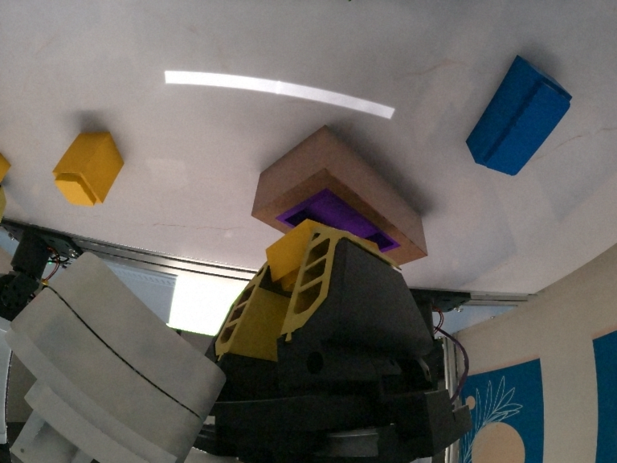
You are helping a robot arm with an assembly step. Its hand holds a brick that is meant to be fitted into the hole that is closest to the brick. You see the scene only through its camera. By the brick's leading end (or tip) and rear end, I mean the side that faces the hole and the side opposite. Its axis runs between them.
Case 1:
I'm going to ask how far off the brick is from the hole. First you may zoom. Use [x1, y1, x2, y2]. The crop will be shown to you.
[210, 80, 470, 340]
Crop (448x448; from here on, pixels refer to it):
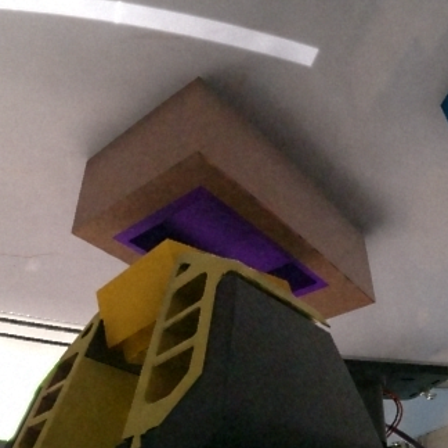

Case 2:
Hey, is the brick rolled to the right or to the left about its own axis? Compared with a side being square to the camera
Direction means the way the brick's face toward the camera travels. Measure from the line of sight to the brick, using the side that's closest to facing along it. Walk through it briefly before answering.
Across its leading end, its midline runs from [167, 306] to [237, 263]
Square to the camera, that would run from [154, 299] to [246, 272]
So it's rolled about 35° to the left
=> Left

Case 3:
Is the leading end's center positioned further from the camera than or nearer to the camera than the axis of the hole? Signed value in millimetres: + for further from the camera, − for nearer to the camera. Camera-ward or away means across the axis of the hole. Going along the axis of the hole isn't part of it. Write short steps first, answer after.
Leading end at [200, 286], hole at [230, 263]
Gap along the axis ≈ 15.3 mm
Pushed straight in, it lands at [201, 247]
Its miss has a component of 16.0 px nearer to the camera
Scale that way ≈ 1.53 px/mm
Offset = 16.0 / 1.53 = 10.5 mm
=> -10.5

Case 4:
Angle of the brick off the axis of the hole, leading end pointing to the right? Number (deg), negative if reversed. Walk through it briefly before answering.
Leading end at [200, 286]
10 mm back along its center line: [208, 313]
If it were straight, that would be at [200, 313]
The difference has a component of 8.4 px to the right
At about 3.12 px/mm, that's 8.4 / 3.12 = 2.7 mm
Its rear end leans asin(2.7 / 10) = 16° that way, so its leading end points to the left
=> -16

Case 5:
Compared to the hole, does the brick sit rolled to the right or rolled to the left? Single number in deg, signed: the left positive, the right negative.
0

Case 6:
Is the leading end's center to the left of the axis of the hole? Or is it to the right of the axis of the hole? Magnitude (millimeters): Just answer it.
Left, 10.1 mm
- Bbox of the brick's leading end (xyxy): [95, 238, 287, 318]
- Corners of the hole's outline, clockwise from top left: [127, 241], [205, 197], [318, 282], [246, 309]
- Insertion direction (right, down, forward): [0.05, -0.85, 0.53]
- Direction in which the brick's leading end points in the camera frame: [-0.22, -0.85, 0.48]
